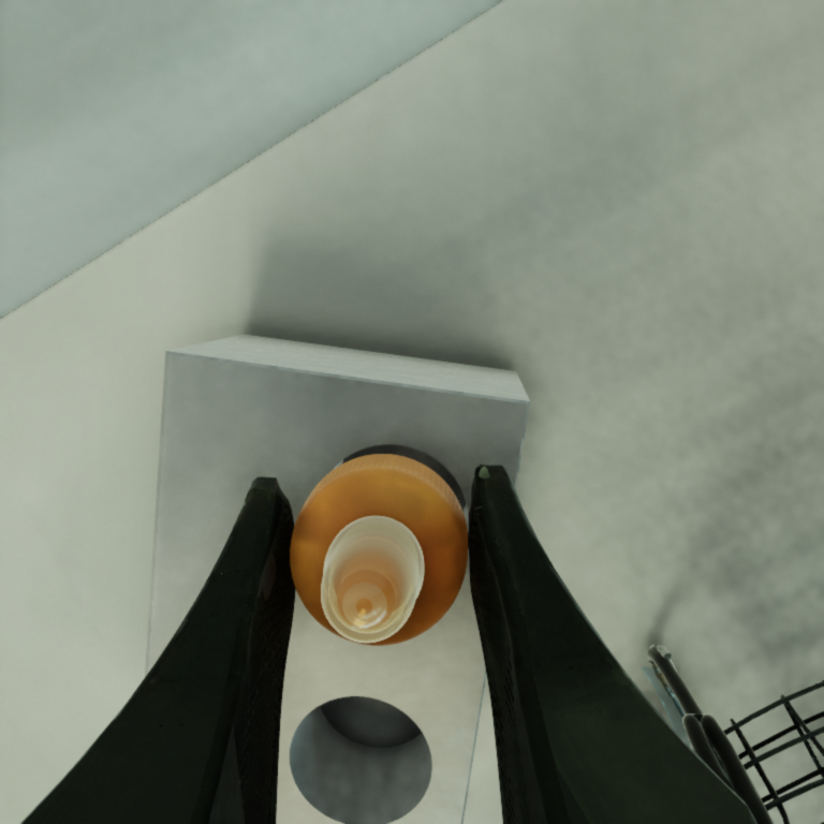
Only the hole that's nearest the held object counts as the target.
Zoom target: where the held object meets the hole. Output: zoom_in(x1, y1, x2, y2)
zoom_in(140, 334, 630, 824)
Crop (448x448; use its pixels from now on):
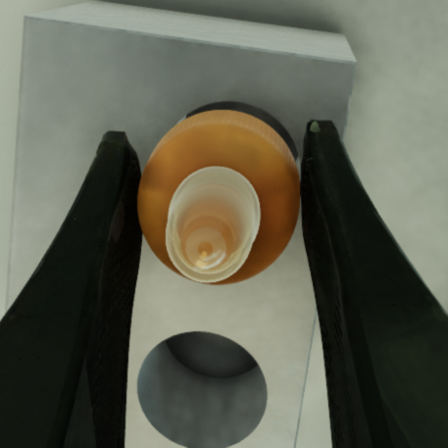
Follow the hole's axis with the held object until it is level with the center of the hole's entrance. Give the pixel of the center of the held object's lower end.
(231, 162)
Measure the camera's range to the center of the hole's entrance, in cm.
15.9 cm
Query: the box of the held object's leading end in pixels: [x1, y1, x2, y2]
[145, 109, 299, 264]
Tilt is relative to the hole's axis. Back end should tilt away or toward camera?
away
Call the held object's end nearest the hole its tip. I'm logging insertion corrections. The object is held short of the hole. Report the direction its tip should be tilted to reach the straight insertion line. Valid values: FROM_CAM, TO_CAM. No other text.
TO_CAM
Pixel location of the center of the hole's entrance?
(229, 170)
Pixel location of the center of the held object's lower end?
(222, 186)
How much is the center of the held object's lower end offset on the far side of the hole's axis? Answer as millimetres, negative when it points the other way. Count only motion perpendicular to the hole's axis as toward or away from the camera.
-2.0
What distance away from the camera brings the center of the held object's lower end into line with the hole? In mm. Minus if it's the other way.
2.0
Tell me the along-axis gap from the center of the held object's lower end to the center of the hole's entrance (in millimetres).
17.0 mm
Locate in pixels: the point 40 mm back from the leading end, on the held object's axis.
(206, 223)
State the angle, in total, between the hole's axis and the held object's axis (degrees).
13°
